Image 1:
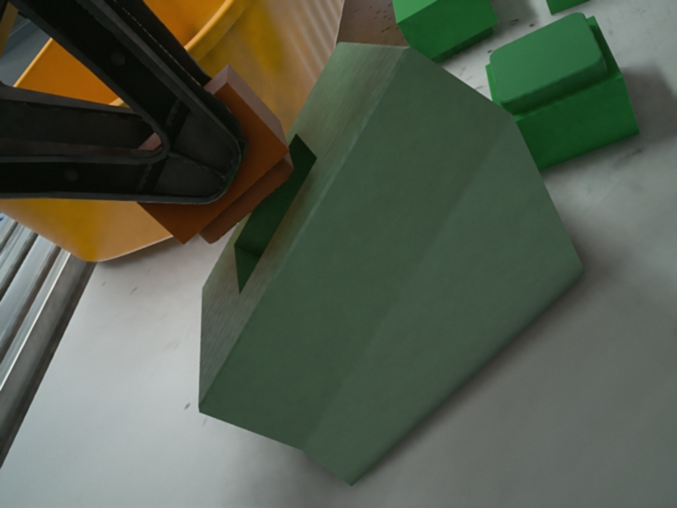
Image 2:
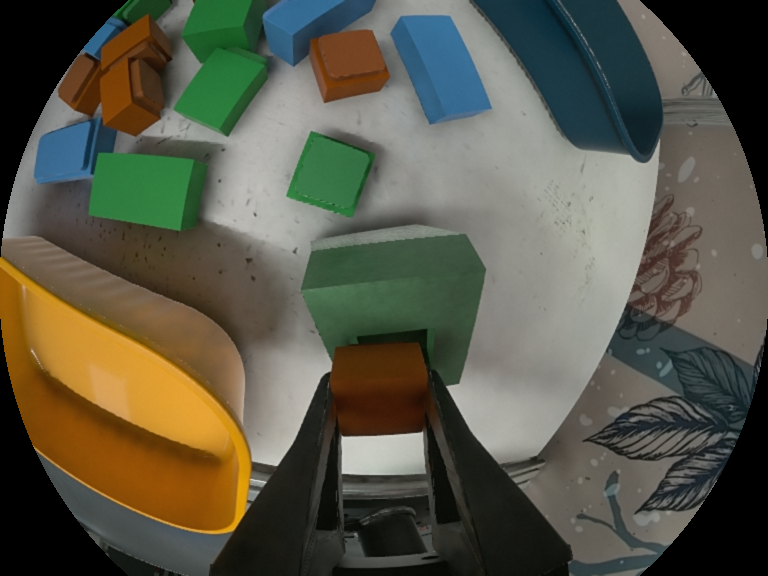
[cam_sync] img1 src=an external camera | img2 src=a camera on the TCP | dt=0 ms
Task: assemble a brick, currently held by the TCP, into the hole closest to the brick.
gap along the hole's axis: 4.4 mm
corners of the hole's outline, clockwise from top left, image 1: (296, 132), (317, 158), (239, 295), (233, 244)
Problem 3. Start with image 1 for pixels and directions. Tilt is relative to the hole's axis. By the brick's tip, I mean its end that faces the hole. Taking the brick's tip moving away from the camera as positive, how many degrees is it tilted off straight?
5.1°
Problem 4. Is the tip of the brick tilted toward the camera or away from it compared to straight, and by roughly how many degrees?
Away from the camera, 5.1°
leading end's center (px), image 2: (378, 367)
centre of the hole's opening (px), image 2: (394, 356)
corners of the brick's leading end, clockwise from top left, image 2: (343, 343), (410, 340), (409, 387), (350, 390)
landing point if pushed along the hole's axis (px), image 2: (378, 359)
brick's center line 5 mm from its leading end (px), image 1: (236, 178)
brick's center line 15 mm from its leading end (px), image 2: (379, 392)
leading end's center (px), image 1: (250, 193)
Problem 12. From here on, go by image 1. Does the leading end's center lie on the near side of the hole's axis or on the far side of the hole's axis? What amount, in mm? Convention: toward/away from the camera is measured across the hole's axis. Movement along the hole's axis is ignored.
far side, 7.1 mm
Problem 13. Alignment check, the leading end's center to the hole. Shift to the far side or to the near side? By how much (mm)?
near side, 7.1 mm
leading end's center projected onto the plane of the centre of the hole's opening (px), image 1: (266, 201)
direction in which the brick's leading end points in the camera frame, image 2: [-0.05, -0.39, 0.92]
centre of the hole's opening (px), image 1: (270, 207)
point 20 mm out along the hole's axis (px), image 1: (191, 167)
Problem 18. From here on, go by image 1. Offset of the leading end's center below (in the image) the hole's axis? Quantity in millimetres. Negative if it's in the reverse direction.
-0.9
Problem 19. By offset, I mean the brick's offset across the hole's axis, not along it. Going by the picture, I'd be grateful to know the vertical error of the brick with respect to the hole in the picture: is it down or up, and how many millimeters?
Up, 0.9 mm
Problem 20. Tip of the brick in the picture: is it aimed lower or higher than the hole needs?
lower
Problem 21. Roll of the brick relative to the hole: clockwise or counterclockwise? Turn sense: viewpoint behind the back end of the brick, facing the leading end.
clockwise
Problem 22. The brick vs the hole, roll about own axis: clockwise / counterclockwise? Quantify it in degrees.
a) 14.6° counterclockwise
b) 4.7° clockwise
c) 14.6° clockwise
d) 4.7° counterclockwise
b
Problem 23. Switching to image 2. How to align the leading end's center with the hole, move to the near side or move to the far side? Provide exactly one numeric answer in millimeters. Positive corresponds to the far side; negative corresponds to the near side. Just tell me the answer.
-0.9
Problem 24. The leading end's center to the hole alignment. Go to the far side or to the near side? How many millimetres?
near side, 0.9 mm
